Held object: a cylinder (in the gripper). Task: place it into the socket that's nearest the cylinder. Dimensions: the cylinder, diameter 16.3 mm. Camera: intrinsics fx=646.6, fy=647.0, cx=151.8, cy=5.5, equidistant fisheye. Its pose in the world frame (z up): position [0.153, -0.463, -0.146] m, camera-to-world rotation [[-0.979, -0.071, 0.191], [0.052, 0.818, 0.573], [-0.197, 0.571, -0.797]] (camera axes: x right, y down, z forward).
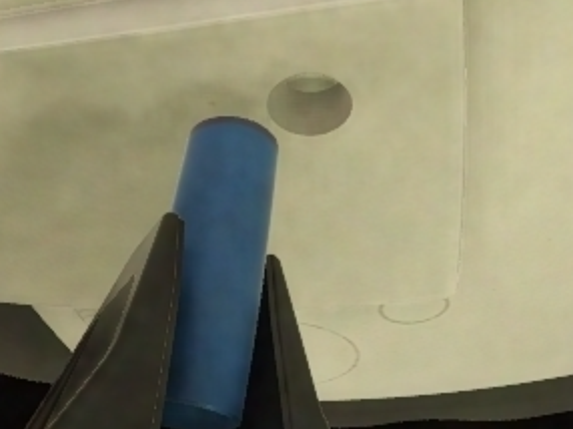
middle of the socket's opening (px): (309, 106)
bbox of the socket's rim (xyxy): [267, 74, 351, 136]
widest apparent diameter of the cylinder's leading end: 92 px
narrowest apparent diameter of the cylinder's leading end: 58 px
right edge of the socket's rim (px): (351, 109)
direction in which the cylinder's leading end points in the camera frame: [0.21, -0.62, 0.75]
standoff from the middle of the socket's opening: 15.1 mm
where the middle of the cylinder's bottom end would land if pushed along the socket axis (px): (241, 87)
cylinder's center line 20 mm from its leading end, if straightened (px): (218, 237)
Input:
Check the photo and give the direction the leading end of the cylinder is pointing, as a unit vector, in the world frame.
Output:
[-0.02, -0.06, -1.00]
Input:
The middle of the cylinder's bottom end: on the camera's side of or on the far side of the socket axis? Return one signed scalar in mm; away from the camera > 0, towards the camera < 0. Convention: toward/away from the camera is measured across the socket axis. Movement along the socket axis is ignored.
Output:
-3.8
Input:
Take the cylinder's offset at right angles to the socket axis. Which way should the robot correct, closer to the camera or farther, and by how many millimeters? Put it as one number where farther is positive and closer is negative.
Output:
+3.8 mm
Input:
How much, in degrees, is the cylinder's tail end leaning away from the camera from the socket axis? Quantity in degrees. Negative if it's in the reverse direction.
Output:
4
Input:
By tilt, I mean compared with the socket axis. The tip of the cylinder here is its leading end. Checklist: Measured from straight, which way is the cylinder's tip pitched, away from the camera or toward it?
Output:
The tip is pitched 4° toward the camera.
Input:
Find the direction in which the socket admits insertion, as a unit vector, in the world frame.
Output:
[0.00, 0.00, -1.00]
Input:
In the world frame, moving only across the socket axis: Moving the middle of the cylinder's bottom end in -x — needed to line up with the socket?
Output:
yes
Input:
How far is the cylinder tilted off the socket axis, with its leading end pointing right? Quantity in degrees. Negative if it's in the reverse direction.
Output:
1
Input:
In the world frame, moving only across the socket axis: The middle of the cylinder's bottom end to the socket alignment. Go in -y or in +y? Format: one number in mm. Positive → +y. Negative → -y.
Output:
3.6
